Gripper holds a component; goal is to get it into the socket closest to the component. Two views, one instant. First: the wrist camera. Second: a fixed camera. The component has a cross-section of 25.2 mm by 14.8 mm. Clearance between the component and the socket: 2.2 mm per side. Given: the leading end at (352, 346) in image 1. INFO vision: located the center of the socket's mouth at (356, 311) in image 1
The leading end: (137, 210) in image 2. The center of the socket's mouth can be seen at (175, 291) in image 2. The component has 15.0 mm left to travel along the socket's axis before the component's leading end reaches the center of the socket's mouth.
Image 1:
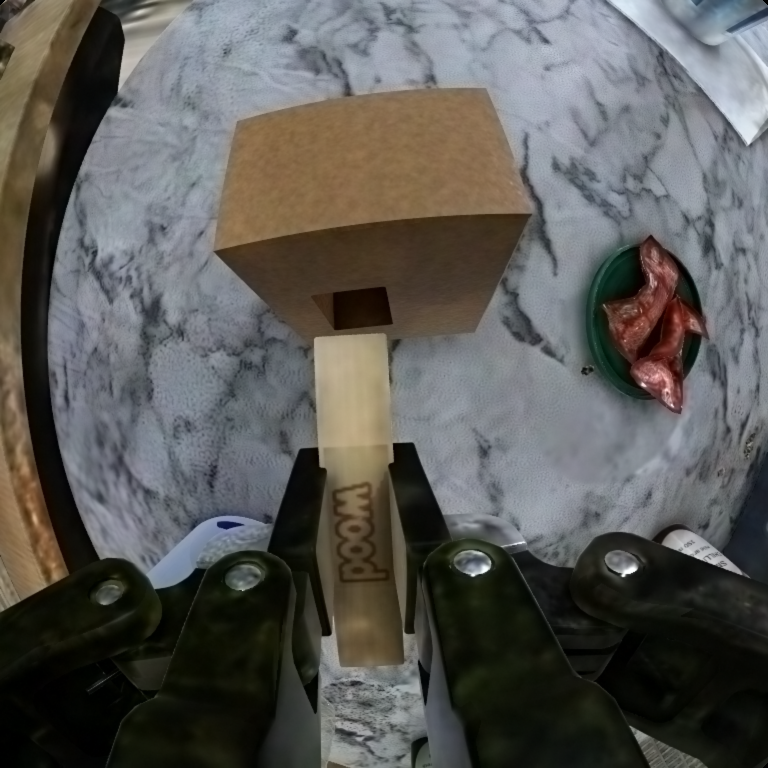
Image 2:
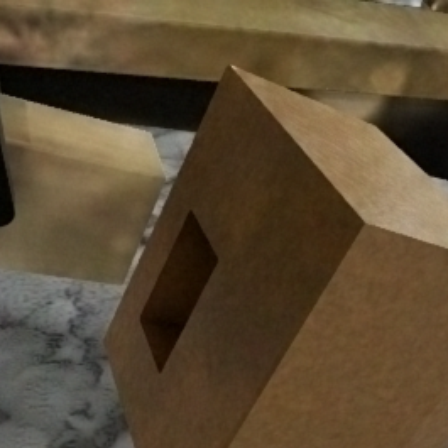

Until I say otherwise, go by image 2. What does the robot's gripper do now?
Swing the component's tail end 3° toward the top of the picture and 3° toward the viewer, pivoting on its leading end. Twist it 7° anticlockwise, as seen from its tail end. Move the component 13.7 mm toward the bottom of the picture and 8.5 mm away from the viewer. Then guide it straight in.
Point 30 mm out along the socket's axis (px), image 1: (363, 416)
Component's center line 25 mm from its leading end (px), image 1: (358, 454)
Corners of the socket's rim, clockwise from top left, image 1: (310, 295), (385, 286), (393, 324), (334, 330)
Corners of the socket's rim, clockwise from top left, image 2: (190, 208), (218, 259), (159, 375), (138, 318)
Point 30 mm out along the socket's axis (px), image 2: (28, 262)
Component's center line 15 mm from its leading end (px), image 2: (54, 194)
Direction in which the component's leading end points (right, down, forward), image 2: [0.85, 0.11, 0.52]
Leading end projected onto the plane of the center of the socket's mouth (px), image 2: (208, 229)
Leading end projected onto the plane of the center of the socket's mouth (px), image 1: (349, 288)
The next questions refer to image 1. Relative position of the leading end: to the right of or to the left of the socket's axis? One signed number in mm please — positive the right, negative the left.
-1.5
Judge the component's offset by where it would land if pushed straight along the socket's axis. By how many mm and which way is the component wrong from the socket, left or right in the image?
1.5 mm left
